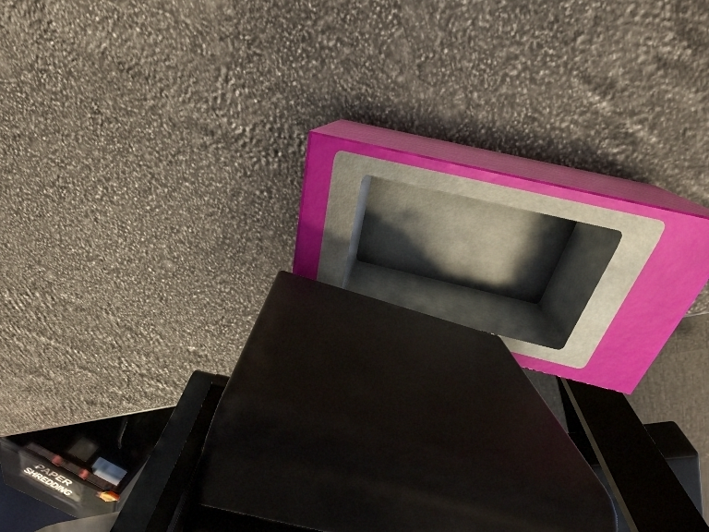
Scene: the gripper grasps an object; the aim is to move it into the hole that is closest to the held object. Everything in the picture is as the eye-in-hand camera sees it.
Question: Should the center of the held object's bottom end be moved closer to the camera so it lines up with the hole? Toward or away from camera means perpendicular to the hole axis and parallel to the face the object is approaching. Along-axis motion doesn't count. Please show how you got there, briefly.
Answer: Leading end at [372, 358], hole at [467, 267]
Gap along the axis ≈ 10.8 mm
Pushed straight in, it lands at [377, 337]
Its miss has a component of 75.8 px farther from the camera
Scale that way ≈ 2.74 px/mm
Offset = 75.8 / 2.74 = 27.7 mm
So: yes
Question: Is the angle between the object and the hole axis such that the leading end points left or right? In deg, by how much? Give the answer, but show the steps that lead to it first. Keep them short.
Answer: Leading end at [372, 358]
50 mm back along its center line: [388, 510]
If it were straight, that would be at [339, 518]
The difference has a component of 49.0 px right
At about 5.18 px/mm, that's 49.0 / 5.18 = 9.5 mm
Its rear end leans asin(9.5 / 50) = 11° that way, so its leading end points left
So: 11° left
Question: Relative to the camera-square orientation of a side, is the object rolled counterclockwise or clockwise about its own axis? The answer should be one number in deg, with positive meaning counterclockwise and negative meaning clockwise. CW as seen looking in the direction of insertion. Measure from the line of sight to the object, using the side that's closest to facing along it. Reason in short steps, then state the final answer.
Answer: Across its leading end, its midline runs from [262, 326] to [475, 387]
Square to the camera, that would run from [260, 368] to [486, 347]
So it's rolled about 25° clockwise
So: -25
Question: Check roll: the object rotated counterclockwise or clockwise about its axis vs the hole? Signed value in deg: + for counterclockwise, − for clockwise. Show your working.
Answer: Across its leading end, its midline runs from [262, 326] to [475, 387]
Matched to the hole, that would run from [259, 340] to [481, 374]
So it's rolled about 8° clockwise
So: -8
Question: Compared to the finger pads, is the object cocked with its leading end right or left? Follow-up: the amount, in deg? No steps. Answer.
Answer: 0°
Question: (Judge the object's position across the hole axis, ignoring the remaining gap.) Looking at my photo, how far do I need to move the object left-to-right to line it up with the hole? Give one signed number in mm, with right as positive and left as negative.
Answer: +27.2 mm
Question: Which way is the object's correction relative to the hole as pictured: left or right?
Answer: Right
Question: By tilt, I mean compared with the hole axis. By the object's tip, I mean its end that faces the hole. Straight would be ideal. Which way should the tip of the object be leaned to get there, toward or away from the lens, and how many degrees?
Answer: Toward the lens, 4°
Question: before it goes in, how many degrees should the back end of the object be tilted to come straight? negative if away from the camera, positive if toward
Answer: -4°
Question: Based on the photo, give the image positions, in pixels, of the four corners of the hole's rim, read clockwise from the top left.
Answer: [362, 173], [625, 231], [562, 350], [339, 295]
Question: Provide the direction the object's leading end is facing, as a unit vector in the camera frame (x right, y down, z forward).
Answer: [-0.01, -0.35, 0.94]
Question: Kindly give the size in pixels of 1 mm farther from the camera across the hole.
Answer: 3.1
